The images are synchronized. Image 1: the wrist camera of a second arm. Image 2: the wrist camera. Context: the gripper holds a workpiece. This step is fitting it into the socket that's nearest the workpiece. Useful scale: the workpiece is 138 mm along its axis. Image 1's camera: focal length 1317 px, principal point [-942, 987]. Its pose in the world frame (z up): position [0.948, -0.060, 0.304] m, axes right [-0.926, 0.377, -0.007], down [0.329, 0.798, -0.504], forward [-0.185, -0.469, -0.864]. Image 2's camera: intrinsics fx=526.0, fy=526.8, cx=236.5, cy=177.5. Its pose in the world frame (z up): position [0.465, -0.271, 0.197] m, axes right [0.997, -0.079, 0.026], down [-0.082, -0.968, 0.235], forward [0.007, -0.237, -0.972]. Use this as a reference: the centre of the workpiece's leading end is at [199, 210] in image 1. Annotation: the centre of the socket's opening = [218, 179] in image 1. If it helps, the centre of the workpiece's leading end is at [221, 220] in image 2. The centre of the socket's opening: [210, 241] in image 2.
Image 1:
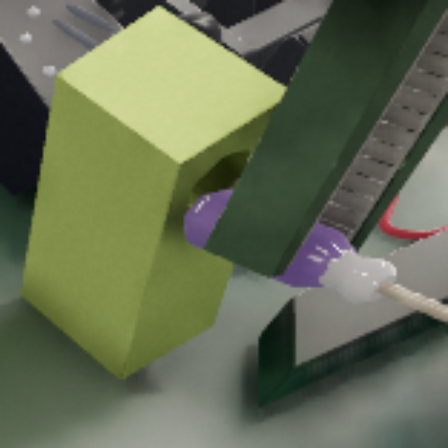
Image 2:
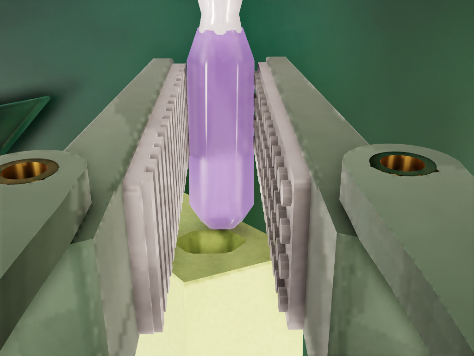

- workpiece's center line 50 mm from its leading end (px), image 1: [344, 271]
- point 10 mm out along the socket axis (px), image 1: [242, 196]
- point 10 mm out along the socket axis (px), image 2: [209, 201]
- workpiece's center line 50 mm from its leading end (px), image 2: [220, 18]
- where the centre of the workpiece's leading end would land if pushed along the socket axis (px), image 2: [222, 230]
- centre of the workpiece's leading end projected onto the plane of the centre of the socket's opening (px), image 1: [192, 205]
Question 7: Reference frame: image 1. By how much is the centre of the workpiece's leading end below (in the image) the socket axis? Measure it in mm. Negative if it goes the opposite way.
8.0
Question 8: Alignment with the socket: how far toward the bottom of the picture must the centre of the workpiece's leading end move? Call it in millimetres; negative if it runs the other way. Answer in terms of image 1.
-8.0
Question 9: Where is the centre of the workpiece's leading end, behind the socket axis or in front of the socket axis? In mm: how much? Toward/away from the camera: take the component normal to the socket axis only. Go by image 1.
behind, 0.7 mm
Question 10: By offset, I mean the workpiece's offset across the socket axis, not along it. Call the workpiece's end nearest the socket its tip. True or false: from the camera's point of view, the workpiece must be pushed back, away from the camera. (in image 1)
False
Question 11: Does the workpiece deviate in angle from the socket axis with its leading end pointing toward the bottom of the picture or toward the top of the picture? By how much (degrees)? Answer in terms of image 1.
down, 9°
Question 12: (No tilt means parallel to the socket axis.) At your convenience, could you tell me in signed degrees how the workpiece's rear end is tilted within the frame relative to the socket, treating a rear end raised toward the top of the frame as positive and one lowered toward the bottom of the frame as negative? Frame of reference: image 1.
+9°
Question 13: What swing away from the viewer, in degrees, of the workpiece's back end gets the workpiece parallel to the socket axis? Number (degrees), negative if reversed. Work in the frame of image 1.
5
